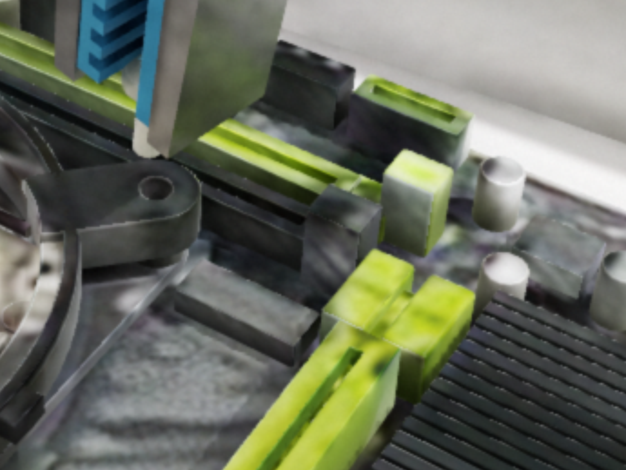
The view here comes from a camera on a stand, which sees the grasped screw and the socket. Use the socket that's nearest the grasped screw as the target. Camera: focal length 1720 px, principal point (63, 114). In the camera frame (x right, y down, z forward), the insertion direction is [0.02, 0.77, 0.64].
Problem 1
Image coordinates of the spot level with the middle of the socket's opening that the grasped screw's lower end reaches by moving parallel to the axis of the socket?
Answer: (147, 181)
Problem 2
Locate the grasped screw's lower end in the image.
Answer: (147, 148)
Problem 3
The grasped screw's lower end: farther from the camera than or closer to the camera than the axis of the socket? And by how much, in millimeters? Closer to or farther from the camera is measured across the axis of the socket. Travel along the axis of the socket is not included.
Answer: 1.1 mm farther
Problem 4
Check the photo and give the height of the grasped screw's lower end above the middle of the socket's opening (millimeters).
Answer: 5.8
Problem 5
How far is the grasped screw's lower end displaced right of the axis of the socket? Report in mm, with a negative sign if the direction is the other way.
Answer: -1.2
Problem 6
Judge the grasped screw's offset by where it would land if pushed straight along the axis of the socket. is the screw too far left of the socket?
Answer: yes
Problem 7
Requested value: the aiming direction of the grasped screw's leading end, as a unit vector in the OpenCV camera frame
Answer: [-0.04, 0.69, 0.73]
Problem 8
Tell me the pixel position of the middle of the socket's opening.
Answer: (156, 187)
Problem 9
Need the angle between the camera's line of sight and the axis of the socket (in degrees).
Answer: 48
